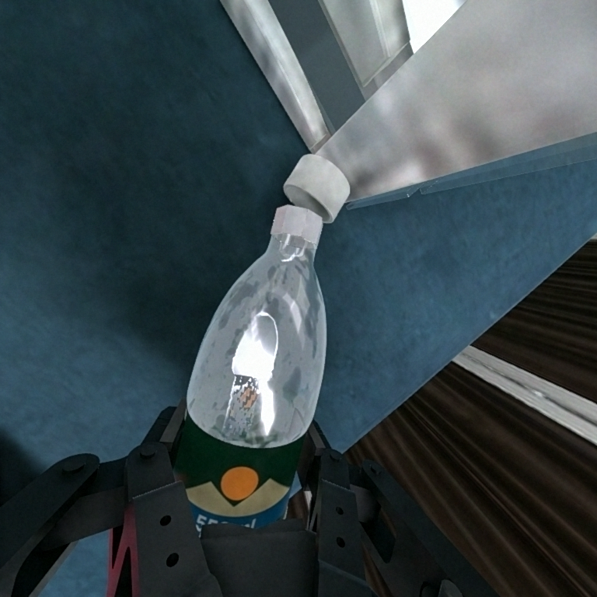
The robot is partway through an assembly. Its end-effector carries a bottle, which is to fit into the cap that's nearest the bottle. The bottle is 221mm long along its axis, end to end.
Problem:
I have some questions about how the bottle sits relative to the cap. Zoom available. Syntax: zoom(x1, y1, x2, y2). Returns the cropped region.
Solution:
zoom(80, 110, 360, 390)
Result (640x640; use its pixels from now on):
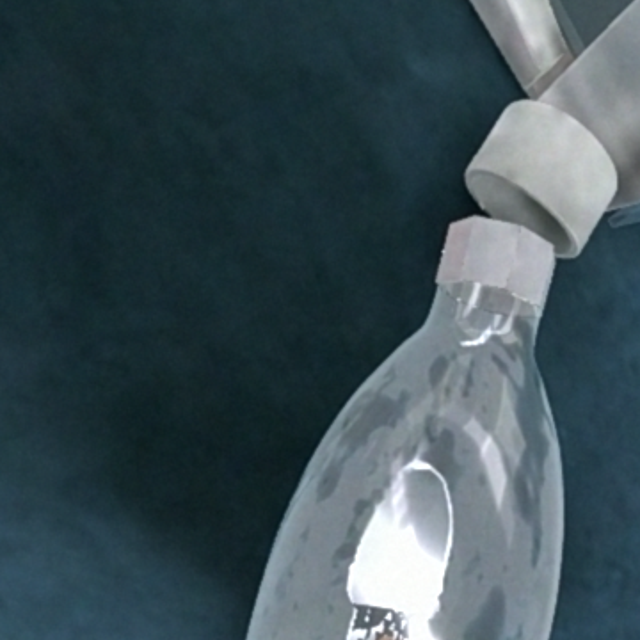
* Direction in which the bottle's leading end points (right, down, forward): [0.25, -0.97, -0.02]
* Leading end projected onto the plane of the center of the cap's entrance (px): (521, 217)
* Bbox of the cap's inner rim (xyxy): [471, 174, 571, 254]
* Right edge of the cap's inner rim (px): (569, 252)
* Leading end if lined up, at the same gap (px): (505, 243)
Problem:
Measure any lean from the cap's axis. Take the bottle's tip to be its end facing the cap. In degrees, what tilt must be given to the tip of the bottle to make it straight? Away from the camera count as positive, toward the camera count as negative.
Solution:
-6.0°
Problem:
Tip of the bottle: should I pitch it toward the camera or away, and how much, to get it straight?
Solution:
Toward, 6.0°
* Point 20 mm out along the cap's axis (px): (476, 290)
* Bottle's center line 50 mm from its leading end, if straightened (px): (395, 420)
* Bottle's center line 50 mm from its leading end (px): (451, 446)
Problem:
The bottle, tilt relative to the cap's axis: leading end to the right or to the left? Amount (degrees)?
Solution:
Left, 16.9 deg
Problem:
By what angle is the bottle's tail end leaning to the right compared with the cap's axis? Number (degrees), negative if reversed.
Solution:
16.9
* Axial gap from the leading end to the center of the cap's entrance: 7.2 mm
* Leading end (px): (504, 243)
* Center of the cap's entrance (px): (521, 217)
